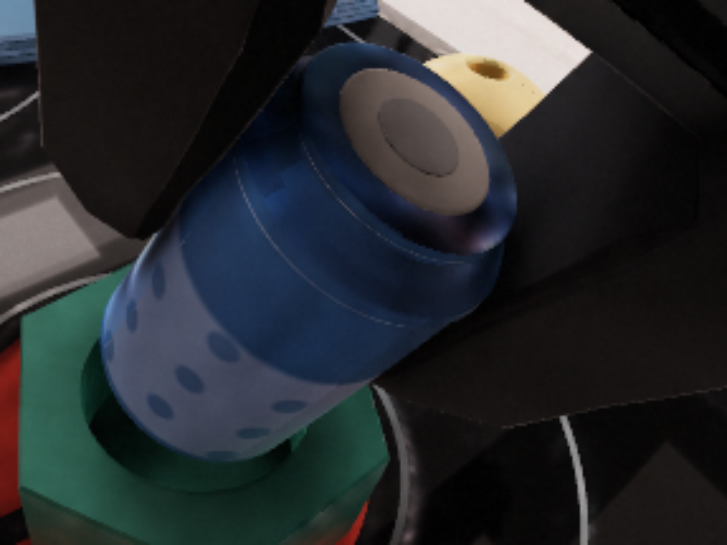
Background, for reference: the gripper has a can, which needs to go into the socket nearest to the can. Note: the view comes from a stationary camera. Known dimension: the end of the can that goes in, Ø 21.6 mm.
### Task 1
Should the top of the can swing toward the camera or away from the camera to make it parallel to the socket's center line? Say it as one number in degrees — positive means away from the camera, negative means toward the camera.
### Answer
6.7
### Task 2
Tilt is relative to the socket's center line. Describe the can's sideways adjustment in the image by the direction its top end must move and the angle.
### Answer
Left, 20.6°
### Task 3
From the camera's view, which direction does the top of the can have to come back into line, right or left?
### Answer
Left
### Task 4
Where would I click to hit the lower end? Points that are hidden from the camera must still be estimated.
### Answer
(204, 359)
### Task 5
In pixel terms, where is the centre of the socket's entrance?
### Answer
(197, 386)
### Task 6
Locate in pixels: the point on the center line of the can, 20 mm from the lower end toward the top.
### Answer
(309, 253)
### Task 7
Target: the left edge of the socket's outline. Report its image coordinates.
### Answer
(82, 370)
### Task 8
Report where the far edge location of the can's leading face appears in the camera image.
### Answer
(220, 269)
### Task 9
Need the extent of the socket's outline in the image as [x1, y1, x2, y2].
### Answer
[80, 297, 312, 491]
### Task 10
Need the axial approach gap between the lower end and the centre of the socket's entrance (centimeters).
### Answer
0.5
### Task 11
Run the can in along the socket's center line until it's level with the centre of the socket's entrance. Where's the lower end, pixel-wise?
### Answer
(200, 385)
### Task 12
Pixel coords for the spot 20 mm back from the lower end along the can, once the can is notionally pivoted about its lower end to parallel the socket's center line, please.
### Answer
(223, 210)
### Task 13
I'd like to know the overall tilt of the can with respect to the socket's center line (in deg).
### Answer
21.6
